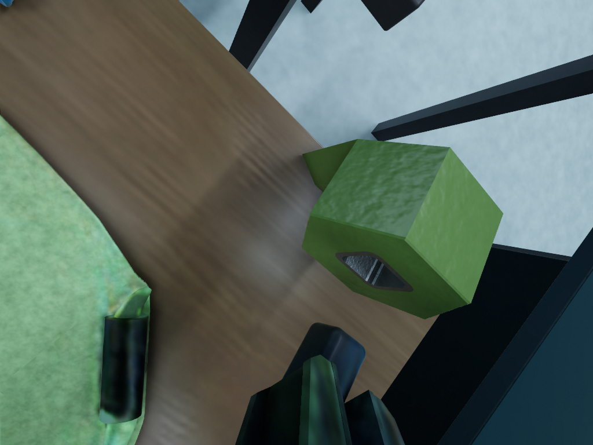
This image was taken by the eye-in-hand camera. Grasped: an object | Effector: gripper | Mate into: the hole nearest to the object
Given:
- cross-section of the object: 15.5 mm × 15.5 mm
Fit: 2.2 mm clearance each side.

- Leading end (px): [340, 333]
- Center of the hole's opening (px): [372, 271]
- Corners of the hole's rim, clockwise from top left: [338, 256], [373, 255], [409, 288], [371, 285]
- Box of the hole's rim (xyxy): [338, 255, 409, 288]
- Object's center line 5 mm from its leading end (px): [333, 347]
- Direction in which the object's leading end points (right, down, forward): [0.50, -0.77, 0.40]
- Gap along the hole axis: 2.69 cm
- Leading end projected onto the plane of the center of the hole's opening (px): [375, 265]

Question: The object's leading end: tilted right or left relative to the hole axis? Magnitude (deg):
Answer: 1 degree left

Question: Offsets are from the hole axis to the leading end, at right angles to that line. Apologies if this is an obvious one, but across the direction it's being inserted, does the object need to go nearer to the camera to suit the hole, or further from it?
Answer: further

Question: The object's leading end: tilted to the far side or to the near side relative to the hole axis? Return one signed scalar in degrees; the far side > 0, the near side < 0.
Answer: 1

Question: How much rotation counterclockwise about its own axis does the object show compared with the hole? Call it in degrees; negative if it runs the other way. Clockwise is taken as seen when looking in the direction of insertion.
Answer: -1
